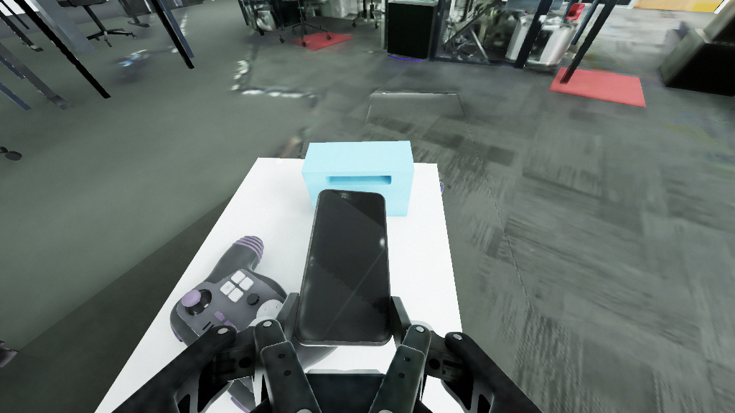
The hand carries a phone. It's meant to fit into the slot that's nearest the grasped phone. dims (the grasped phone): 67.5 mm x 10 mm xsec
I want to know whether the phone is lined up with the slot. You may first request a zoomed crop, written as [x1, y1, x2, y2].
[240, 130, 490, 380]
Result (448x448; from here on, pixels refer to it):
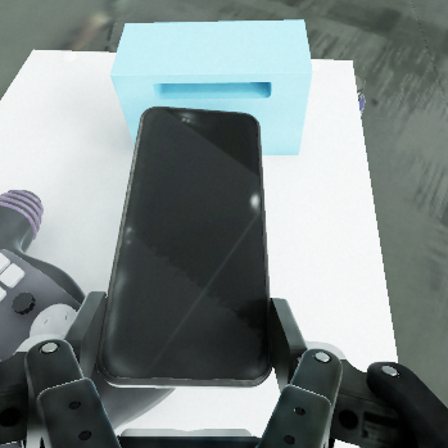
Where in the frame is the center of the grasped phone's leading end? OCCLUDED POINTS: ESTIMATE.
(201, 113)
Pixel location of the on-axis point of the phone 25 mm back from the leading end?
(199, 148)
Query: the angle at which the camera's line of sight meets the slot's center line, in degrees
44
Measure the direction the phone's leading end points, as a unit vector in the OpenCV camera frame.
[0.00, -0.78, 0.62]
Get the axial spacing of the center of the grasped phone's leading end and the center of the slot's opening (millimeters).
17.0
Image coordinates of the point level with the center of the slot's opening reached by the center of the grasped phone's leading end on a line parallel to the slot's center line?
(203, 93)
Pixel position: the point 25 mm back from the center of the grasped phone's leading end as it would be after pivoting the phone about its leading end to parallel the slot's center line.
(198, 147)
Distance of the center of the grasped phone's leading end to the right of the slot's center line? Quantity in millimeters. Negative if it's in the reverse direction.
-5.7
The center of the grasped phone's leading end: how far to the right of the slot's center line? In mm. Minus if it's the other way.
-5.7
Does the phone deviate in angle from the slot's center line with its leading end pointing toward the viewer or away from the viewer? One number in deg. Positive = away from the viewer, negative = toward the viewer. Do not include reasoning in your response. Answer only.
-1
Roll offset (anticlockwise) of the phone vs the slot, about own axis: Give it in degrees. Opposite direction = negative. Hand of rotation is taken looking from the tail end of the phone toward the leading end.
-8
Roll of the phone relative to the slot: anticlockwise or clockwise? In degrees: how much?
8° clockwise
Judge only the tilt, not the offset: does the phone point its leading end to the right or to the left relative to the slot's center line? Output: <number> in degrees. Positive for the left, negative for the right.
1
